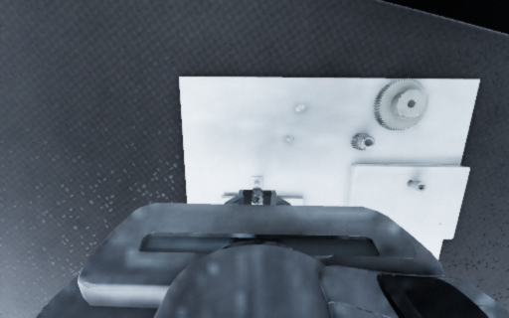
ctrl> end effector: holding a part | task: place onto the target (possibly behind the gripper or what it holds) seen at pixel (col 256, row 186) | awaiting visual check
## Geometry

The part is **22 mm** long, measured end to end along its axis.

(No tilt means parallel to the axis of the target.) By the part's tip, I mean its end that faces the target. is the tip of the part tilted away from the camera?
no
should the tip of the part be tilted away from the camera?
yes
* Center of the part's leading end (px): (257, 191)
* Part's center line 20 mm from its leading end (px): (257, 202)
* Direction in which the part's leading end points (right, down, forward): [0.02, -0.43, 0.90]
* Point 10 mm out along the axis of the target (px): (256, 189)
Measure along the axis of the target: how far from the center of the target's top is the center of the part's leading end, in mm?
Hard to tell from this far: about 7 to 30 mm. A closer look would settle it.
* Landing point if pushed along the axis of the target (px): (257, 186)
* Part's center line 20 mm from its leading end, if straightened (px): (257, 198)
